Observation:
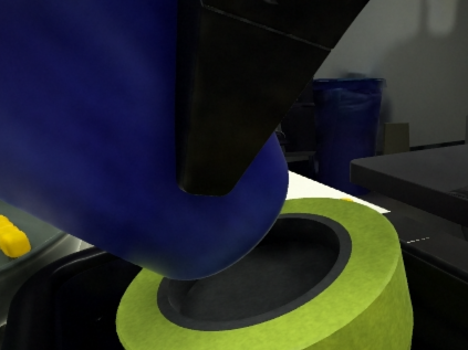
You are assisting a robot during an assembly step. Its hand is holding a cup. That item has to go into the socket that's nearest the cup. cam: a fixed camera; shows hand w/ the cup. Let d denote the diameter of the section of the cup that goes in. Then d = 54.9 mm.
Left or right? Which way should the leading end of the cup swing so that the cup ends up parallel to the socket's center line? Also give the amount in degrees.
Left, 20°
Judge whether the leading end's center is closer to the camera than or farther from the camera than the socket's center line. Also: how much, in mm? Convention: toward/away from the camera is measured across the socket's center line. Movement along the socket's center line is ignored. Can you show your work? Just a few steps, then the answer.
Leading end at [223, 215], socket at [251, 261]
Gap along the axis ≈ 15.9 mm
Pushed straight in, it lands at [238, 257]
Its miss has a component of 8.4 px farther from the camera
Scale that way ≈ 1.48 px/mm
Offset = 8.4 / 1.48 = 5.7 mm
=> Farther, 5.7 mm
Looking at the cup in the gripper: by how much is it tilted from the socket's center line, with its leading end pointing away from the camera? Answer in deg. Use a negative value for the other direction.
12
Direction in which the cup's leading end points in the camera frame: [0.55, 0.62, 0.56]
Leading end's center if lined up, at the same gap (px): [236, 217]
